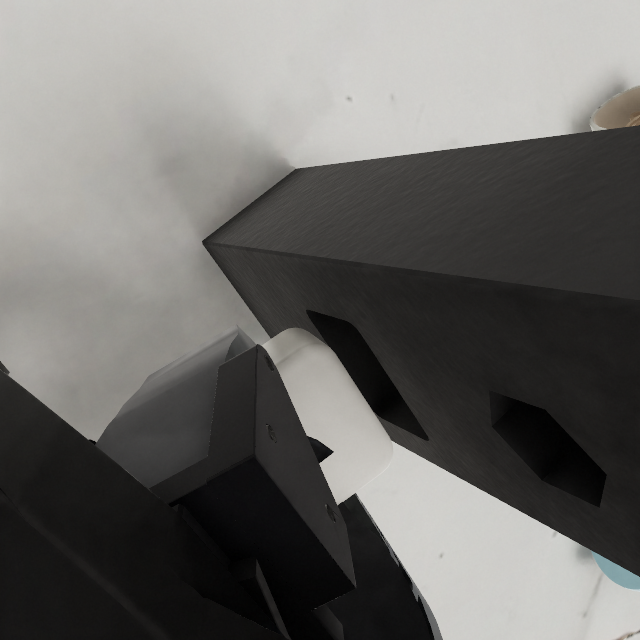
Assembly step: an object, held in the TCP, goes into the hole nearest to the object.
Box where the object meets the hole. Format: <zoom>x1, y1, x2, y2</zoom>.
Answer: <zoom>260, 260, 500, 500</zoom>
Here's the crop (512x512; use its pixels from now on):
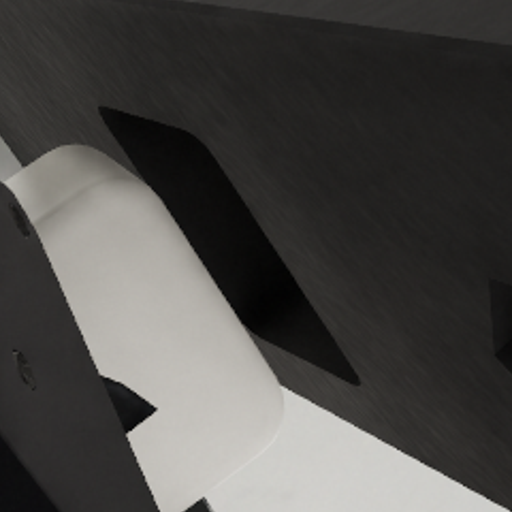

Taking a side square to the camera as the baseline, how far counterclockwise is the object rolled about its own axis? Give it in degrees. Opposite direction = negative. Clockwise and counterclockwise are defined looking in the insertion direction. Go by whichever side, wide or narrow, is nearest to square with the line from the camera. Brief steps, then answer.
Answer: Across its leading end, its midline runs from x=119, y=153 to x=263, y=375
Square to the camera, that would run from x=111, y=152 to x=276, y=384
So it's rolled about 22° clockwise
Answer: -22

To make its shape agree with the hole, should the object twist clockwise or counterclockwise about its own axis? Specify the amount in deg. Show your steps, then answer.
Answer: Across its leading end, its midline runs from x=119, y=153 to x=263, y=375
Matched to the hole, that would run from x=123, y=157 to x=258, y=370
So it's rolled about 6° counterclockwise
Answer: Clockwise, 6 degrees

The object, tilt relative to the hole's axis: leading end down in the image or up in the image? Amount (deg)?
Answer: Down, 7 degrees

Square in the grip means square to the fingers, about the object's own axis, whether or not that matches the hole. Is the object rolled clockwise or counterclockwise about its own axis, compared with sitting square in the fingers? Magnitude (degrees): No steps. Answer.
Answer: Counterclockwise, 7 degrees

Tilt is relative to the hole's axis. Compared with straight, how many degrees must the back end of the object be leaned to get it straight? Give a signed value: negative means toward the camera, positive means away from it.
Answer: -8°

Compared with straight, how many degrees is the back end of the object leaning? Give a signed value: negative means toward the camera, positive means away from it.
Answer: +8°
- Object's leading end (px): x=193, y=267
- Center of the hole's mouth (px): x=226, y=243
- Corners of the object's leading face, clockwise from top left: x=93, y=135, x=148, y=174, x=301, y=410, x=230, y=344
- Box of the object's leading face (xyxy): [93, 135, 301, 410]
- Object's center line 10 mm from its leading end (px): x=125, y=315
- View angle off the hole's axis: 75 degrees
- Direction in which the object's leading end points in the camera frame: [0.81, -0.57, 0.12]
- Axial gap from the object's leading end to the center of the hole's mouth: 5.2 mm
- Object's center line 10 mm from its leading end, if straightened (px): x=132, y=322
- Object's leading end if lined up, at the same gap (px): x=195, y=272
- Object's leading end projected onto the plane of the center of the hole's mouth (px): x=224, y=239
